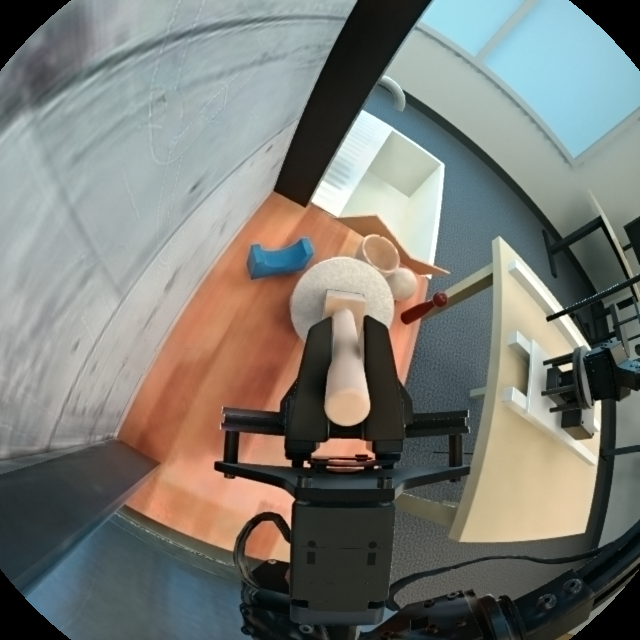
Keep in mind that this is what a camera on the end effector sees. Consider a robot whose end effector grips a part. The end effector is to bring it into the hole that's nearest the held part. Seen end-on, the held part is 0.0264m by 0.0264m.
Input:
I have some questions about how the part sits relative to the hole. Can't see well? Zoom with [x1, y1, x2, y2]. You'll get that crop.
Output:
[290, 270, 390, 370]
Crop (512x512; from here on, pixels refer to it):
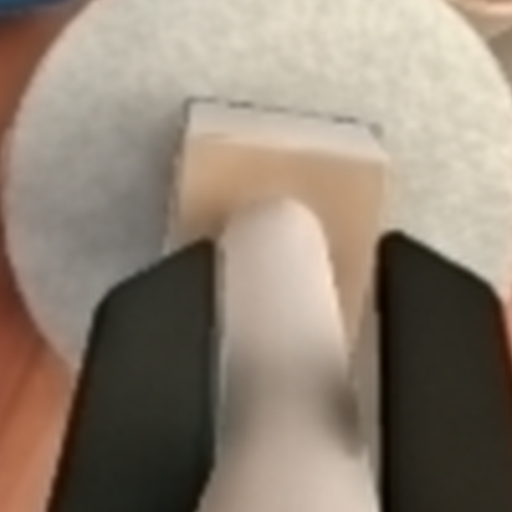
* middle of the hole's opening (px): [269, 207]
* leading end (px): [266, 198]
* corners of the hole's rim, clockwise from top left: [185, 95], [383, 124], [351, 315], [158, 288]
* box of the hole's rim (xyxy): [158, 95, 383, 315]
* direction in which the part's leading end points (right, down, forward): [0.05, -0.23, 0.97]
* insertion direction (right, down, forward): [0.05, -0.24, 0.97]
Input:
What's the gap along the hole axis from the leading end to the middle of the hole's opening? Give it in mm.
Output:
Can't tell exactly from nearly end-on: probably 0 to 15 mm. A side view would help.
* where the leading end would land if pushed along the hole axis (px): [266, 196]
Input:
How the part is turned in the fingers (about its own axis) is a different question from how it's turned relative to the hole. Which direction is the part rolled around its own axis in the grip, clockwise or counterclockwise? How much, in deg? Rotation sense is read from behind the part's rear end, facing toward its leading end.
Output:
clockwise, 8°
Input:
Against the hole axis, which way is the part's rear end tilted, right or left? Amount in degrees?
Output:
0°
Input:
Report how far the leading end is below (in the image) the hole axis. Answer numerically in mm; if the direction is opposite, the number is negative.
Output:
-1.7
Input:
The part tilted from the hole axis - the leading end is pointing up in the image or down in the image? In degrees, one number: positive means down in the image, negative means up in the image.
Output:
1
